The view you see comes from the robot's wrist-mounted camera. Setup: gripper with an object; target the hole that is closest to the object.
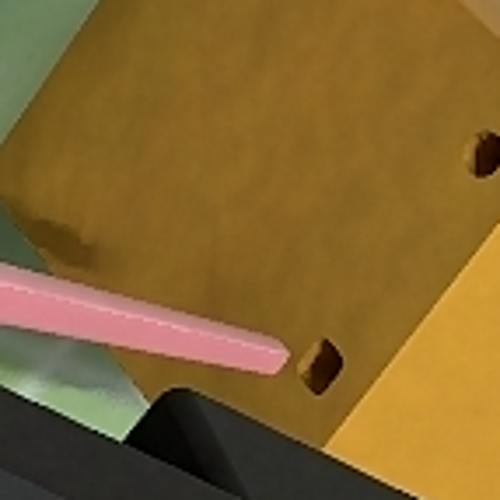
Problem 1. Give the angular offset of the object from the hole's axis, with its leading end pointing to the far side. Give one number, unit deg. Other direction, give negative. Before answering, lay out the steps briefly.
If it were straight, the object would be seen about 43° from end-on
It's seen about 36° from end-on
Its rear end leans 43 - 36 = 7° to the near side, so its leading end points to the far side
=> 7
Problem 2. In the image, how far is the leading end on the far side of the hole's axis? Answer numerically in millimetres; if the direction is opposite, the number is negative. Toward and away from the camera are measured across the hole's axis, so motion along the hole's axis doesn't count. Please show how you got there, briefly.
Leading end at [272, 356], hole at [320, 366]
Gap along the axis ≈ 10.4 mm
Pushed straight in, it lands at [346, 374]
Its miss has a component of 27.1 px to the near side
Scale that way ≈ 7.85 px/mm
Offset = 27.1 / 7.85 = 3.5 mm
=> -3.5
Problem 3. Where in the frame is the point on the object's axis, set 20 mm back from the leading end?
[145, 325]
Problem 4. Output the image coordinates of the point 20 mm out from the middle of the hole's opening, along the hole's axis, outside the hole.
[177, 330]
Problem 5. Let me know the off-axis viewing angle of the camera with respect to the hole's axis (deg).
42
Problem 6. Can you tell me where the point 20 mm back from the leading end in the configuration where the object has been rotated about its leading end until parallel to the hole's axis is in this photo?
[124, 319]
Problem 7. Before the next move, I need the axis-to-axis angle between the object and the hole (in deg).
8
